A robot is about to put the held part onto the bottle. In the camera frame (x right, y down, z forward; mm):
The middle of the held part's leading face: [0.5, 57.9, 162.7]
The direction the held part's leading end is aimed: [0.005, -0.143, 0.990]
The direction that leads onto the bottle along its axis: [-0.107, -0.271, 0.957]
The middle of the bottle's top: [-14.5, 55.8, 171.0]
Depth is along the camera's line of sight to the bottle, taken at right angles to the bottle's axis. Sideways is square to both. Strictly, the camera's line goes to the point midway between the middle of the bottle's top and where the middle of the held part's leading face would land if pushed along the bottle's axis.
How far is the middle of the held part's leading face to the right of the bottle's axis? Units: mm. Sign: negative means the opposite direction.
+14.0
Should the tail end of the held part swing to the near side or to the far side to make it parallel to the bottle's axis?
far side
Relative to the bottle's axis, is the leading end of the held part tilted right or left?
right
